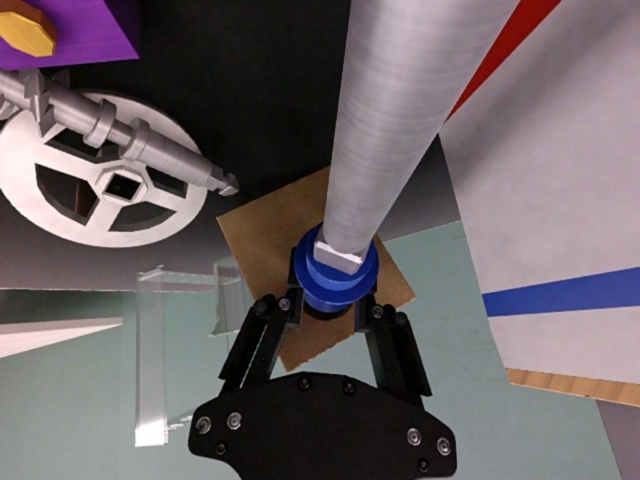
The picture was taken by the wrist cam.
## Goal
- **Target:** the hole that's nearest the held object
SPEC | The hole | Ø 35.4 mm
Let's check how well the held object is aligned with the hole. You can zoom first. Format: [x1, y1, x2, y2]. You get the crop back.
[210, 160, 420, 370]
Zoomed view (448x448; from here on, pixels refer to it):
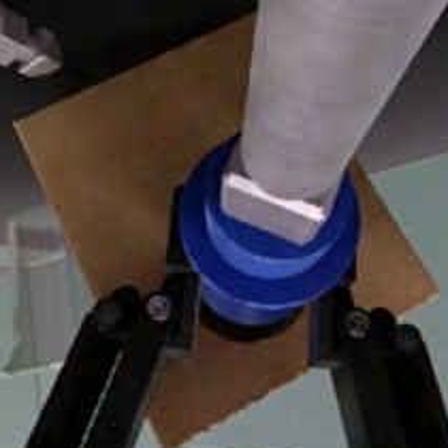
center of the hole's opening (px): [247, 275]
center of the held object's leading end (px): [253, 262]
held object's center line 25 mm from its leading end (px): [261, 239]
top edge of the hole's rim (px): [247, 212]
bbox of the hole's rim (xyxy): [183, 212, 311, 342]
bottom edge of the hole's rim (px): [248, 343]
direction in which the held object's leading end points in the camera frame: [-0.04, 0.35, 0.93]
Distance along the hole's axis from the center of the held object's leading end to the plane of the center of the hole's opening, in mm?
Can't tell exactly when looking along the axis: probably 5 to 22 mm. A look from the side would settle it.
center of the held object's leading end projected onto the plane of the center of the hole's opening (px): [251, 266]
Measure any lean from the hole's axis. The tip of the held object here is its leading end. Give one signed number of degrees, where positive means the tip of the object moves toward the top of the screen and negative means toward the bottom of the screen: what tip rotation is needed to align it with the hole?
3
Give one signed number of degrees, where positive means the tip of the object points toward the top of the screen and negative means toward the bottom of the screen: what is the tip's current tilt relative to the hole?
-3
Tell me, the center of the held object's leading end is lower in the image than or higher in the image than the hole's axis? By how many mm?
2.6 mm higher
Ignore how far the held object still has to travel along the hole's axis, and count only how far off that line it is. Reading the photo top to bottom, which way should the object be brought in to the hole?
Toward the bottom
